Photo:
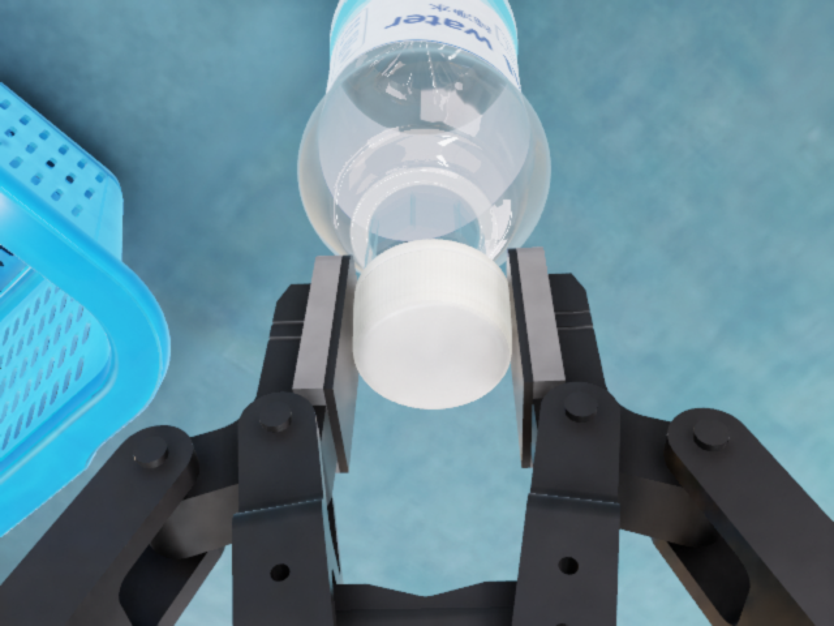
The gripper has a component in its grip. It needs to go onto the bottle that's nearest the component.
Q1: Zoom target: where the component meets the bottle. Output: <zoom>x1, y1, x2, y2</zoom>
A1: <zoom>320, 170, 570, 420</zoom>
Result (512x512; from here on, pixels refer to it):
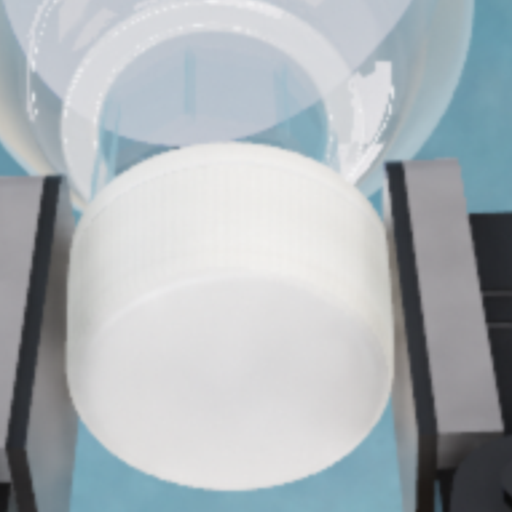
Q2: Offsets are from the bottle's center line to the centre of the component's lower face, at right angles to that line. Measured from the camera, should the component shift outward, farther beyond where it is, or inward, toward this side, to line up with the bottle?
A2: Inward
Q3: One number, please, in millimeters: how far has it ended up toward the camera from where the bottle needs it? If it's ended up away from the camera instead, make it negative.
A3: -3 mm
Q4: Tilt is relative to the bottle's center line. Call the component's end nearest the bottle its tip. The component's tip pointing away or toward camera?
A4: toward
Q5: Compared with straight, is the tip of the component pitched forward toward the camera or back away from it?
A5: The tip is pitched forward toward the camera.
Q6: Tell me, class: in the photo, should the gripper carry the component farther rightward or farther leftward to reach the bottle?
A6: It should carry it farther leftward.
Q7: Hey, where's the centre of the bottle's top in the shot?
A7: (214, 225)
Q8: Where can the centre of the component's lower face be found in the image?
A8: (230, 265)
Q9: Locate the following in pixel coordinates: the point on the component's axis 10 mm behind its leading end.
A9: (229, 337)
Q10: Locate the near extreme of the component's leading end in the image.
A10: (229, 139)
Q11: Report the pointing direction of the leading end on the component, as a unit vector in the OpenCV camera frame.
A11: [0.02, -0.68, 0.74]
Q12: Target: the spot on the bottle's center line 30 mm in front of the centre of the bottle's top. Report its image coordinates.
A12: (215, 420)
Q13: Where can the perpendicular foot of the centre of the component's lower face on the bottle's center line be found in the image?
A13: (214, 243)
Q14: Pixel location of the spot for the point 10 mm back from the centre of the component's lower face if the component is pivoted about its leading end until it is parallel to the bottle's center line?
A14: (231, 326)
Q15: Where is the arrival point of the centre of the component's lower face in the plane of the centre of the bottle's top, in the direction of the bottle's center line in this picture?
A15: (230, 247)
